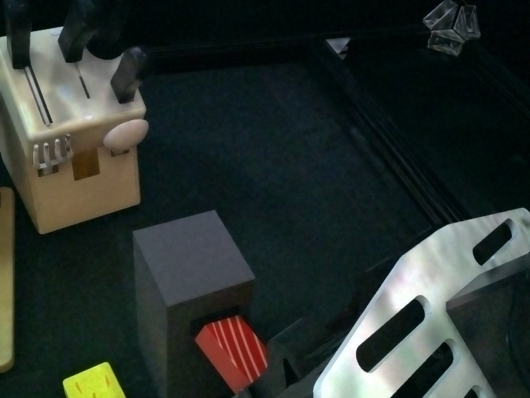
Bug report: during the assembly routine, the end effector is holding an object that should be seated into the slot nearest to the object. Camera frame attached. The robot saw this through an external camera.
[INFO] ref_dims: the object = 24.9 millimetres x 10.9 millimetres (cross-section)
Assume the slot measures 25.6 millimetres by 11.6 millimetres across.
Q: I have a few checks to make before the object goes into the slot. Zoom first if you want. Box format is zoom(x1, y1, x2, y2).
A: zoom(160, 280, 270, 390)
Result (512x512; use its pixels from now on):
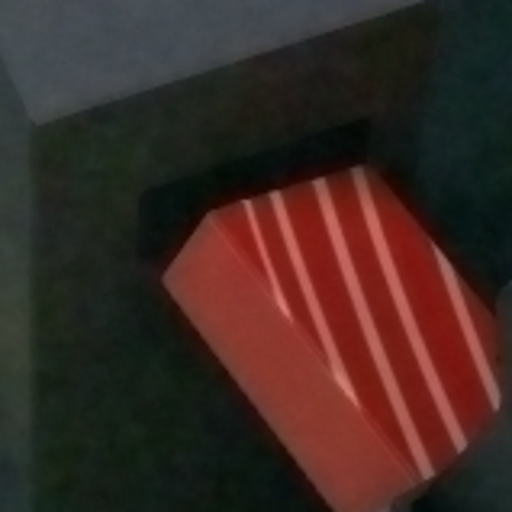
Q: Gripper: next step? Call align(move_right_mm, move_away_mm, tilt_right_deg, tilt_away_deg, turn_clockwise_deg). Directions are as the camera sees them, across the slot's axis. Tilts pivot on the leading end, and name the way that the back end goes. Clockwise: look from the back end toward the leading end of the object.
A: align(0.5, 0.2, -10, -10, -27)
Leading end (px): (265, 217)
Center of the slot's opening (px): (254, 187)
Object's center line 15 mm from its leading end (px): (353, 330)
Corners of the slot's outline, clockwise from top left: (139, 192), (372, 114), (363, 181), (136, 260)
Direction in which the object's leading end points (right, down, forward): [-0.61, -0.66, 0.44]
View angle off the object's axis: 70.1°
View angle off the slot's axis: 58.7°
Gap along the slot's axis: 3.8 mm
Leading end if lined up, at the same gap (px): (269, 216)
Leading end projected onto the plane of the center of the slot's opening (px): (250, 188)
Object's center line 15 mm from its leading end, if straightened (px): (326, 335)
